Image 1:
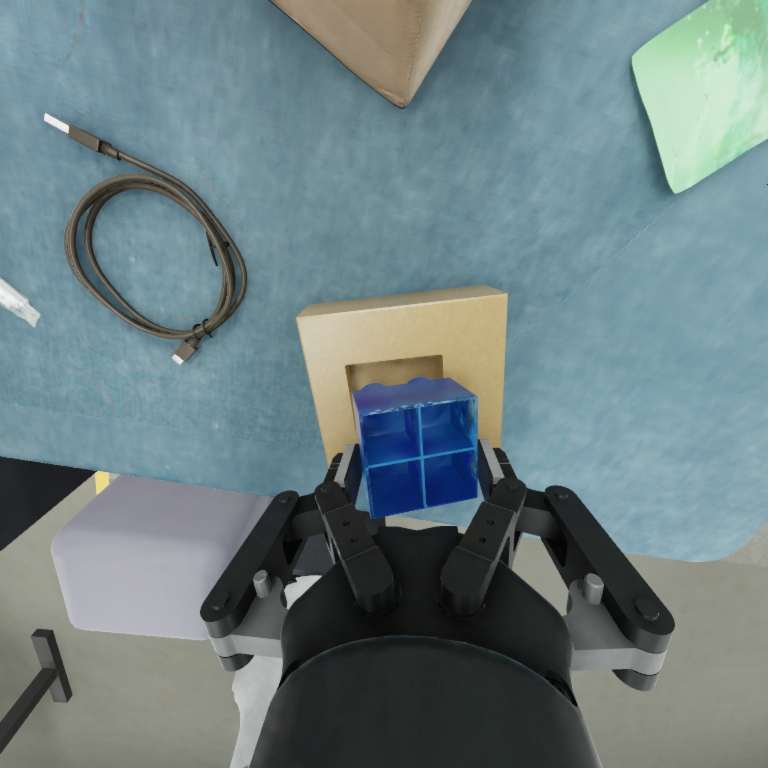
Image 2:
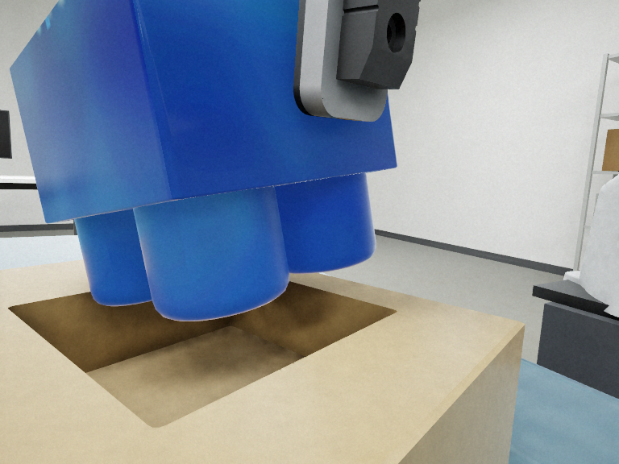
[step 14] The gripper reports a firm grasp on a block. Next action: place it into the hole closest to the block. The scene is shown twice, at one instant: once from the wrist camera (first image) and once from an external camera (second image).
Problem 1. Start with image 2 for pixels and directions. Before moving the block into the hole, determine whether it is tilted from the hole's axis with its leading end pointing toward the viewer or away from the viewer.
toward
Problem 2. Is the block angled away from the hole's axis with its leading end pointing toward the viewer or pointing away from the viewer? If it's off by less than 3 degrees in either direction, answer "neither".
toward
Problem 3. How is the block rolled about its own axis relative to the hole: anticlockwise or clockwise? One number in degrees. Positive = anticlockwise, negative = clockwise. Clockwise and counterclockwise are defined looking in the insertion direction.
-2
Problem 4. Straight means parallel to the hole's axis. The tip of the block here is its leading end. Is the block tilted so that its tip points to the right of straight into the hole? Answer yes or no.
yes
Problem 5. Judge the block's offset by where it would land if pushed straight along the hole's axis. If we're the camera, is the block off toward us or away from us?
away from us
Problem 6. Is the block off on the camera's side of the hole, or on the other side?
the other side
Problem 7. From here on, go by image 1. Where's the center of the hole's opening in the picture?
[397, 403]
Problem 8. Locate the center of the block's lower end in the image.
[398, 418]
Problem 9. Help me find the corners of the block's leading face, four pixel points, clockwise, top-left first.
[353, 385], [435, 373], [438, 447], [362, 460]
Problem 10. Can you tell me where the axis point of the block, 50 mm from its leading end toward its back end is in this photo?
[418, 451]
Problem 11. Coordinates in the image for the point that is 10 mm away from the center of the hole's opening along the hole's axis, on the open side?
[398, 410]
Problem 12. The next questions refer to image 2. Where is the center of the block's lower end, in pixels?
[240, 277]
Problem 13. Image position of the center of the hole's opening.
[211, 309]
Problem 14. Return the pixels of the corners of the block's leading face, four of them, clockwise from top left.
[81, 304], [253, 253], [394, 252], [208, 334]
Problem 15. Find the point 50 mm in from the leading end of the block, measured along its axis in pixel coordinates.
[203, 79]
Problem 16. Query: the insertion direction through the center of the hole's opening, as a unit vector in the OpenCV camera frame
[-0.04, 0.99, 0.14]
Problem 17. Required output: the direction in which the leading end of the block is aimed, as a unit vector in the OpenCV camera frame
[0.16, 0.98, 0.11]
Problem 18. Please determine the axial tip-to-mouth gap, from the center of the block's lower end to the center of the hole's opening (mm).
6.7 mm
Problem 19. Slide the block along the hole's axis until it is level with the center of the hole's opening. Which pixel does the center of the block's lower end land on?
[239, 302]
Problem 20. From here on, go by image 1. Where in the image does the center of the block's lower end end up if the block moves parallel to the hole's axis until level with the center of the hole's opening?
[397, 413]
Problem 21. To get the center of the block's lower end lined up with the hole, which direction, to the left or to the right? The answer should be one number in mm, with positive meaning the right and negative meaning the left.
1.1
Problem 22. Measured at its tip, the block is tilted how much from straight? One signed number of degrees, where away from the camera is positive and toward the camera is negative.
+6°
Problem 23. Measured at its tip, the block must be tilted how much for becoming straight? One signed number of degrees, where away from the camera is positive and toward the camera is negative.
-6°
